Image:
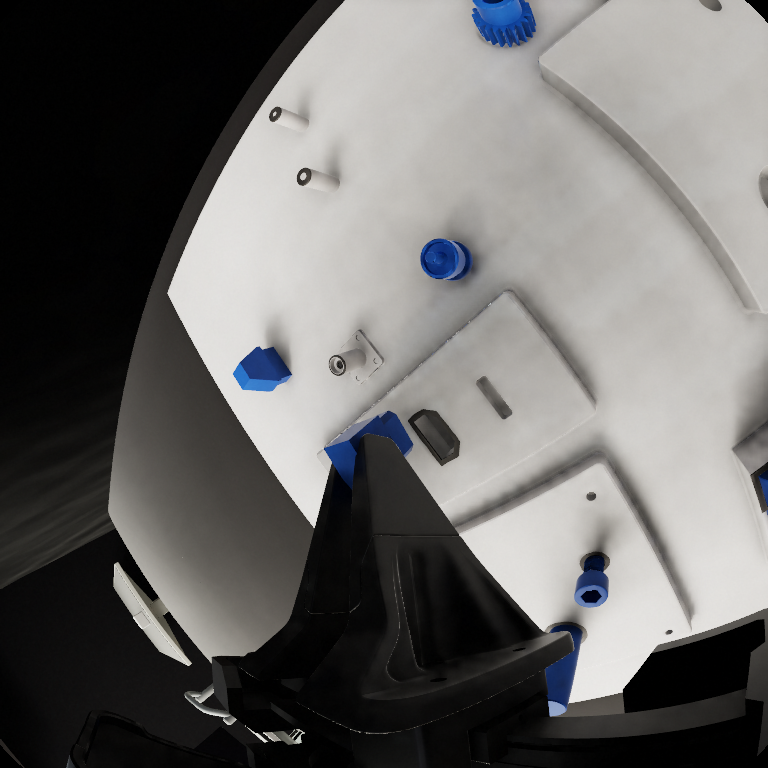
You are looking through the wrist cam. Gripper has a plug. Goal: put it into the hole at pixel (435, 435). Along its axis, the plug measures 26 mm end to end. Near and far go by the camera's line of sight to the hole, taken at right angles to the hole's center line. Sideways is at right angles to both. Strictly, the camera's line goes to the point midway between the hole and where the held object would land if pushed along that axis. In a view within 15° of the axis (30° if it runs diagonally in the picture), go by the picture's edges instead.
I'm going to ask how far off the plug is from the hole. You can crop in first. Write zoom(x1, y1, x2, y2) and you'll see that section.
zoom(320, 350, 450, 480)
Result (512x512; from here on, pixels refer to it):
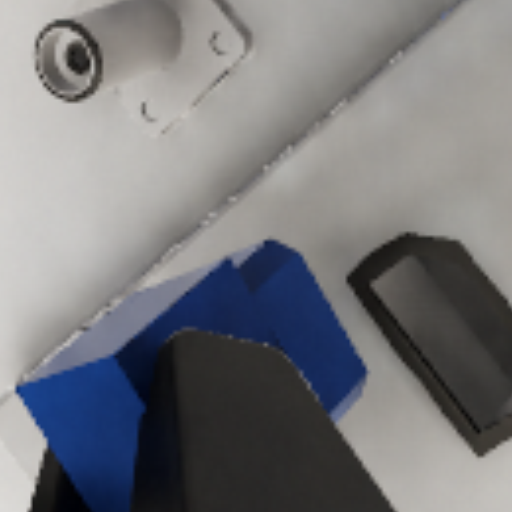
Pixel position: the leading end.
[300, 323]
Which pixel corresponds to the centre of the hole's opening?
[455, 337]
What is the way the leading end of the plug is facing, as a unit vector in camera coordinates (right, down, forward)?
[0.52, -0.39, 0.76]
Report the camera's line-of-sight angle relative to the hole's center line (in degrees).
32
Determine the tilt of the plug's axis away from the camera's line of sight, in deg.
44
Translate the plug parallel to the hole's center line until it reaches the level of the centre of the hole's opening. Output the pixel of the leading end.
[372, 267]
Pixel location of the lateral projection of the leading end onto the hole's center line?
[390, 400]
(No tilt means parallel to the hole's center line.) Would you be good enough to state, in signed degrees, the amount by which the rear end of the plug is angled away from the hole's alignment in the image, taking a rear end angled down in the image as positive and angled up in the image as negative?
+4°
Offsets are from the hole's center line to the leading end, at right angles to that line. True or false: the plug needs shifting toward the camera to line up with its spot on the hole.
True
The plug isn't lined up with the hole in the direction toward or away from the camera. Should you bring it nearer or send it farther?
Nearer
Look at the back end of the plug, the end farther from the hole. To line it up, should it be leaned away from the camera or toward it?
Toward it
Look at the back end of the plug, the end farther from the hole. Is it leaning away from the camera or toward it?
Away
